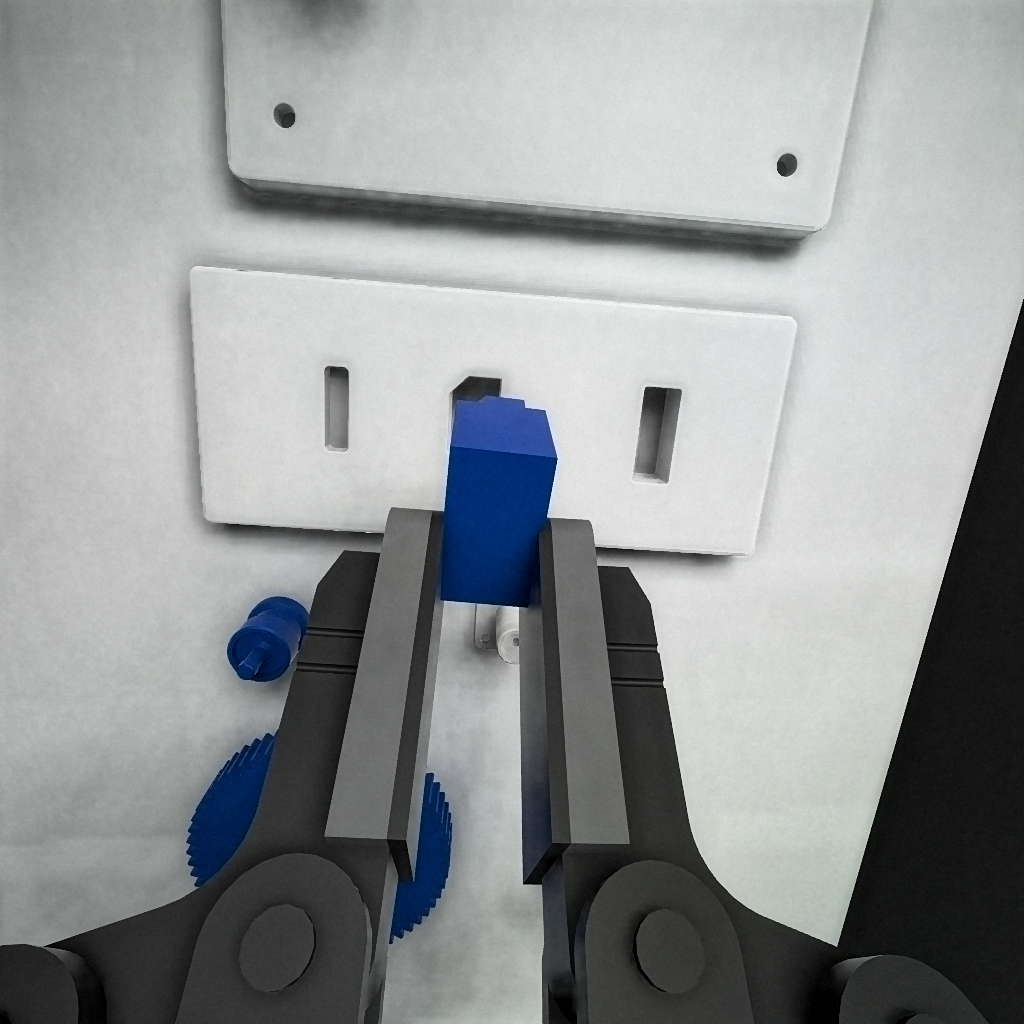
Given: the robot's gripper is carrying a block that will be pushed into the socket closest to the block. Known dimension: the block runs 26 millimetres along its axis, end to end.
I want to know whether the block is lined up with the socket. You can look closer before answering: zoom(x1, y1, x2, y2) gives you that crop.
zoom(330, 340, 630, 640)
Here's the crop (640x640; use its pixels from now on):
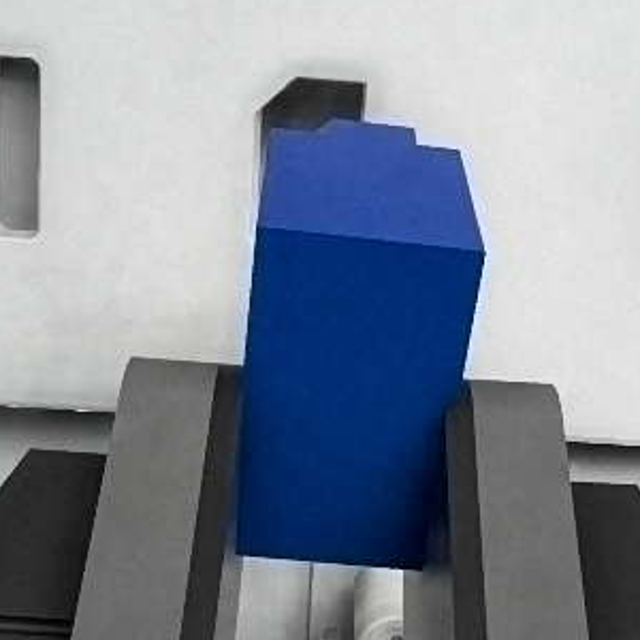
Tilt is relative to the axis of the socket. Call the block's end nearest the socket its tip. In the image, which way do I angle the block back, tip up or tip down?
Tip down
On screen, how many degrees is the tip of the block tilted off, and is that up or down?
13.1°, up
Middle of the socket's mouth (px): [306, 180]
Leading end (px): [345, 229]
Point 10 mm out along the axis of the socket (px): [302, 195]
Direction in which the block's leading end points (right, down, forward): [-0.03, -0.48, 0.88]
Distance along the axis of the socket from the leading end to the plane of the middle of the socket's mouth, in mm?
Unclear when looking along the axis: probably 23 to 36 mm. A side view would help.
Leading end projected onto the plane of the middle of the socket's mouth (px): [345, 181]
